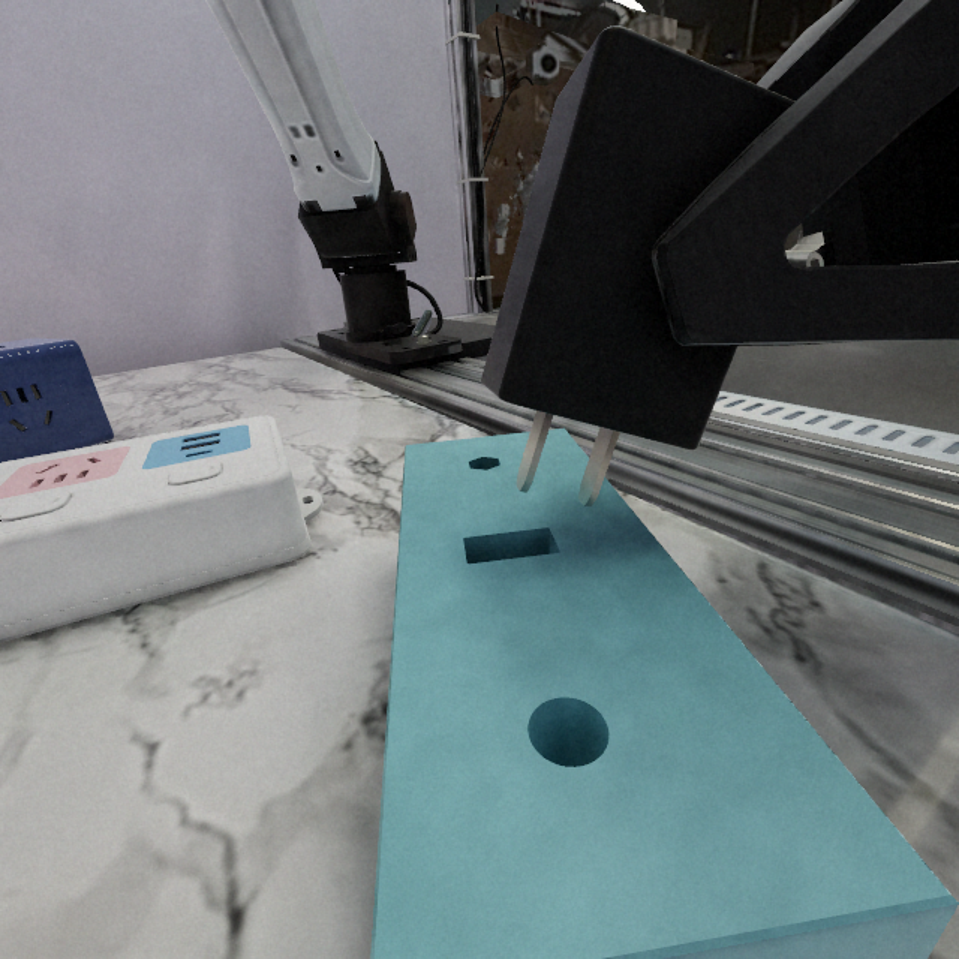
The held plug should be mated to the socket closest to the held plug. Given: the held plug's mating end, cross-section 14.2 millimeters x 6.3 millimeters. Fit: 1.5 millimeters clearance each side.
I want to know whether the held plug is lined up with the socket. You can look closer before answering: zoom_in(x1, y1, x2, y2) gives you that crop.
zoom_in(330, 210, 730, 610)
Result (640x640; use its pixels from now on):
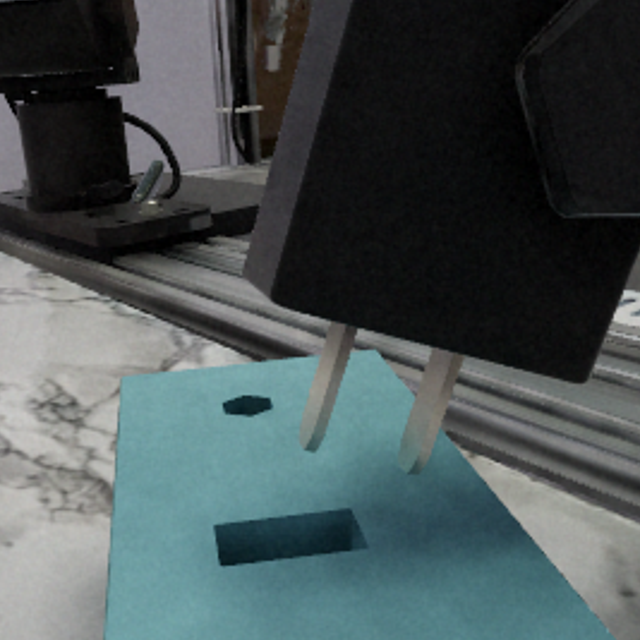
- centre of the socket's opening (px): (288, 536)
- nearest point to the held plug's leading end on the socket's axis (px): (285, 474)
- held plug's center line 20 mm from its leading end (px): (411, 292)
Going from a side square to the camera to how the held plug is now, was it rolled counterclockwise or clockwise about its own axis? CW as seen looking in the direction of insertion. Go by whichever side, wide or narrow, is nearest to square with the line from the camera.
counterclockwise
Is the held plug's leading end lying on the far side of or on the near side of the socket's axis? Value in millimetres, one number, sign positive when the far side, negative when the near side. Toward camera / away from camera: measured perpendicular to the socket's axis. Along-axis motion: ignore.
+3.1
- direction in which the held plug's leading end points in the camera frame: [-0.26, 0.93, 0.26]
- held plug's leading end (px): (357, 459)
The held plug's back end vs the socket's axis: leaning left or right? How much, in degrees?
19° right
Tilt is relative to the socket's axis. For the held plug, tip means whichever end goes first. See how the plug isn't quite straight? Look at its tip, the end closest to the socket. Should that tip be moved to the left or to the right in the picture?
Right
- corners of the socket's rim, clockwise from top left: (213, 524), (350, 508), (369, 548), (219, 567)
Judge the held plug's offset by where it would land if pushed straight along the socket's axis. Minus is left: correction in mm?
-8.4 mm
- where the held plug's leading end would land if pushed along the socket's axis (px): (358, 520)
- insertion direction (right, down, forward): [0.07, 0.91, 0.42]
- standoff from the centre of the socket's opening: 8.3 mm
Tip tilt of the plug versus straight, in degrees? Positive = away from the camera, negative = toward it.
-11°
